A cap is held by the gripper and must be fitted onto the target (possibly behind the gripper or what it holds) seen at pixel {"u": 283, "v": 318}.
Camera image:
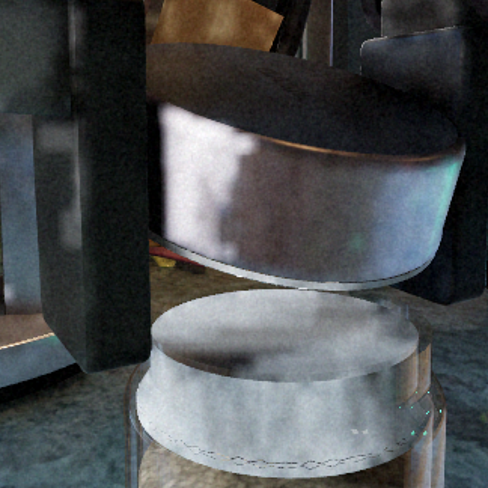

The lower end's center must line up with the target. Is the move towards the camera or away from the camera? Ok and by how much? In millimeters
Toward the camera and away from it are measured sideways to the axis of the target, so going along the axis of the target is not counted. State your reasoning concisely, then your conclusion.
Lower end at (268, 195), target at (283, 318)
Gap along the axis ≈ 17.5 mm
Pushed straight on, it lands at (269, 323)
Its miss has a component of 5.2 px towards the camera
Scale that way ≈ 2.41 px/mm
Offset = 5.2 / 2.41 = 2.2 mm
So: 2.2 mm away
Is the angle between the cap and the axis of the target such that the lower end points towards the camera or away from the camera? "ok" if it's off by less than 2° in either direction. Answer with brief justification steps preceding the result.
If it were straight, the cap would be seen about 82° from end-on
It's seen about 67° from end-on
Its upper end leans 82 - 67 = 15° towards the camera, so its lower end points away from the camera
So: Away
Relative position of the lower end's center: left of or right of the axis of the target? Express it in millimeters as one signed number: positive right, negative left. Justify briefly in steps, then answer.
Lower end at (268, 195), target at (283, 318)
Gap along the axis ≈ 17.5 mm
Pushed straight on, it lands at (269, 323)
Its miss has a component of 14.0 px left
Scale that way ≈ 7.29 px/mm
Offset = 14.0 / 7.29 = 1.9 mm
So: -1.9
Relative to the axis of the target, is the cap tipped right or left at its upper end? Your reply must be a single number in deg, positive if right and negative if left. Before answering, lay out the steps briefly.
Lower end at (268, 195)
10 mm back along its center line: (285, 125)
If it were straight, that would be at (268, 119)
The difference has a component of 16.9 px right
At about 7.78 px/mm, that's 16.9 / 7.78 = 2.2 mm
Its upper end leans asin(2.2 / 10) = 13° that way, so its lower end points left
So: +13
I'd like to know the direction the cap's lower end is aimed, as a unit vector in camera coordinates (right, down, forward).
[-0.20, 0.90, 0.38]
